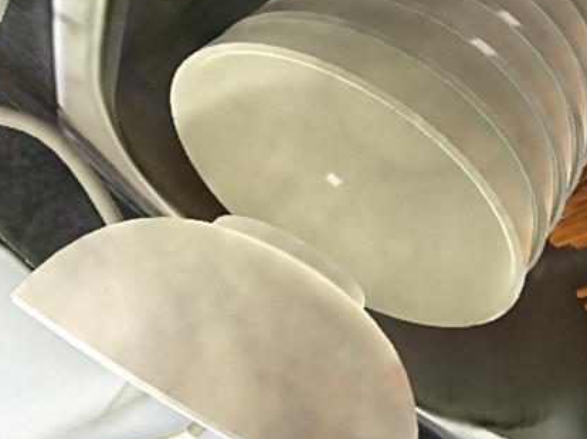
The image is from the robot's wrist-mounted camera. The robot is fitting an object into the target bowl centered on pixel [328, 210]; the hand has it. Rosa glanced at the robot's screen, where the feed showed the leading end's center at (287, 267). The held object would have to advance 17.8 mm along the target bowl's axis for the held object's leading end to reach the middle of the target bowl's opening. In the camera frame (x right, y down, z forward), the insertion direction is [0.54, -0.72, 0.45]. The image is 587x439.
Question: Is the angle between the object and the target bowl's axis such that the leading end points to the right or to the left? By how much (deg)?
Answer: left, 5°
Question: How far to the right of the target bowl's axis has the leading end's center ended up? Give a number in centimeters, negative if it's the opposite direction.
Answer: 0.0
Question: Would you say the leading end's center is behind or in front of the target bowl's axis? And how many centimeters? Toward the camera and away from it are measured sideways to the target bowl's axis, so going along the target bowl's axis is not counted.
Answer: behind, 1.0 cm
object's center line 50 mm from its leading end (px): (199, 419)
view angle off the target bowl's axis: 64°
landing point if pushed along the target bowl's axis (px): (319, 221)
